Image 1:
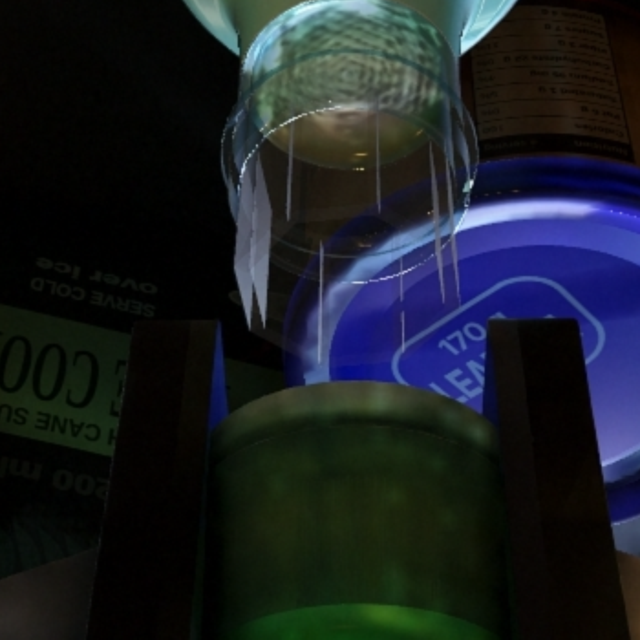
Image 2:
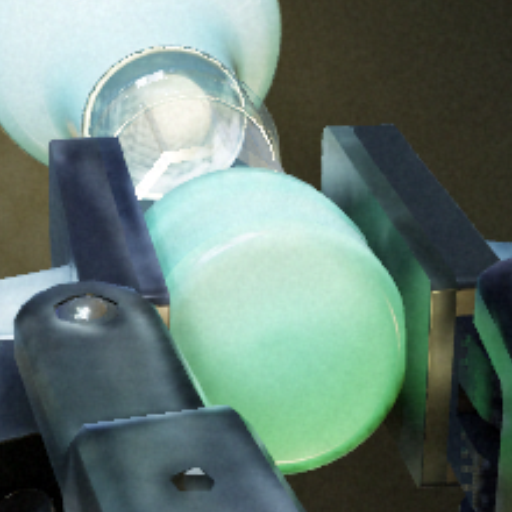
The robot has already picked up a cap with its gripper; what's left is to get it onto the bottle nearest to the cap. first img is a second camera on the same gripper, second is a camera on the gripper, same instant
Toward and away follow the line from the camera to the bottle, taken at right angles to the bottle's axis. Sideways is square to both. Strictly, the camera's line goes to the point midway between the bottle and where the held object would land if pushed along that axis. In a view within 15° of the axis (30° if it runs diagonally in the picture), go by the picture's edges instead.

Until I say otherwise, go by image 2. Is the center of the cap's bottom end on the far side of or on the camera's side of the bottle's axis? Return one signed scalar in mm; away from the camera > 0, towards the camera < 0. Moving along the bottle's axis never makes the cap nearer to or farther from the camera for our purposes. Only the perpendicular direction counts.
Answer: -1.9
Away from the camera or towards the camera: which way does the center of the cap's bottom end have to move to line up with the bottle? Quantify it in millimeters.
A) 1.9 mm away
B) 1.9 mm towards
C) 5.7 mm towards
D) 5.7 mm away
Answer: A
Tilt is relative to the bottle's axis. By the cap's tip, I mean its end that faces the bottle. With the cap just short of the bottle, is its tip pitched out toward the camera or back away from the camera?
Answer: Back away from the camera
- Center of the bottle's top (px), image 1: [347, 289]
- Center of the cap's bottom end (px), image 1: [352, 467]
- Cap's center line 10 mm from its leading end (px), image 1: [355, 577]
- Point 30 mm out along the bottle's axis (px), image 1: [346, 554]
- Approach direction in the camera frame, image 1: [0.07, -0.66, 0.75]
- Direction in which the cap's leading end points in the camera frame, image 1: [0.04, -0.77, 0.63]
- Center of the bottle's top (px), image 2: [208, 223]
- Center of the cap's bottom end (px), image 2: [239, 286]
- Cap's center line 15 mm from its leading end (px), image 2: [268, 334]
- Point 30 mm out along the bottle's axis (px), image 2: [265, 352]
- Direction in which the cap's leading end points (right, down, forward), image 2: [-0.02, -0.19, 0.98]
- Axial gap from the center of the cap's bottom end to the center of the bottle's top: 19.5 mm
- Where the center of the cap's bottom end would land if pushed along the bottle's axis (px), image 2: [204, 208]
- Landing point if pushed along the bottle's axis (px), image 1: [353, 304]
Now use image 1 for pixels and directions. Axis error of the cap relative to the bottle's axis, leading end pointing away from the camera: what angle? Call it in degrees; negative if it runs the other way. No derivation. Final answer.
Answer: -10
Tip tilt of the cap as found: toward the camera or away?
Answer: As found, the tip is tilted 10° toward the camera.
